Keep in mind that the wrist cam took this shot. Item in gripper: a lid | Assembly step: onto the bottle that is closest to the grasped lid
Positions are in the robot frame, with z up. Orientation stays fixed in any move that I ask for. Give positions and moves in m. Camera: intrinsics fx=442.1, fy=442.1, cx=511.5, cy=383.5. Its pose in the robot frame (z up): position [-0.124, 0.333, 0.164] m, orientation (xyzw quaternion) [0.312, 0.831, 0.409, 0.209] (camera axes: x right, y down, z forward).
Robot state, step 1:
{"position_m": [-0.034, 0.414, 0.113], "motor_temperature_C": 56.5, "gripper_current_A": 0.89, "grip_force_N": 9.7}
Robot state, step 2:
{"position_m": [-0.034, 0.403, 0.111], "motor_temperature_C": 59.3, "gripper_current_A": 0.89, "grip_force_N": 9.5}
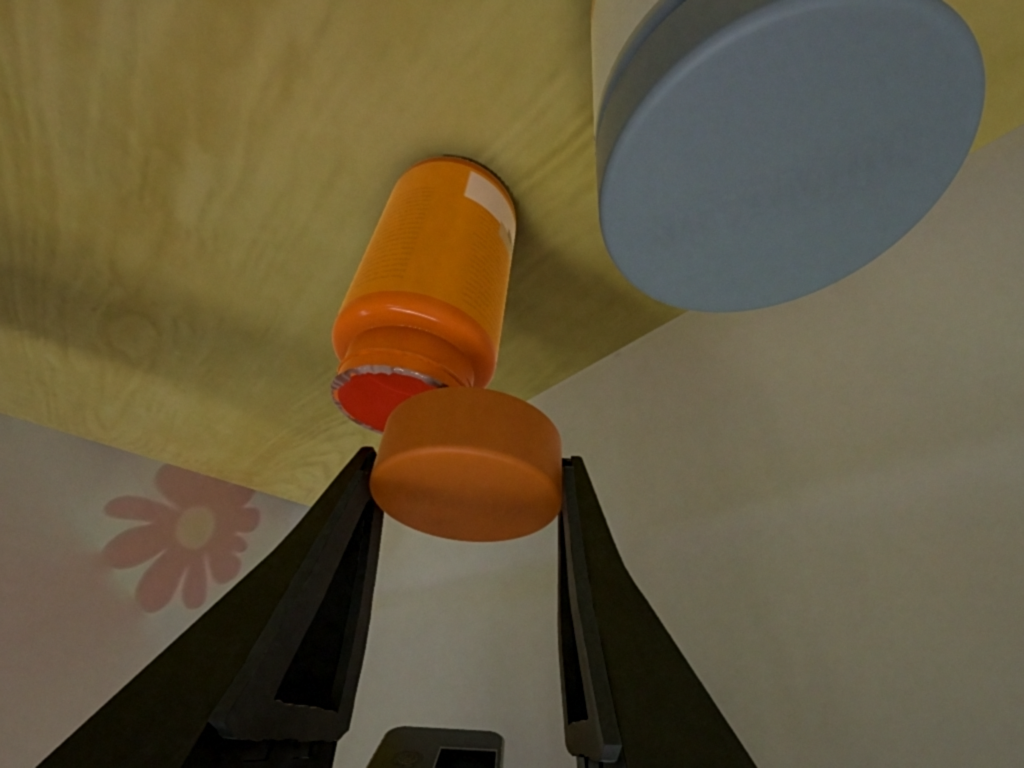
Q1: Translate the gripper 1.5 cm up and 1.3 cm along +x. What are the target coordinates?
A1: [-0.021, 0.403, 0.126]

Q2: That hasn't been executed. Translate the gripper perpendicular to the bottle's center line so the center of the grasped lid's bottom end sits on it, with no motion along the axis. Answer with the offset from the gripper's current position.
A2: [0.014, -0.018, 0.000]
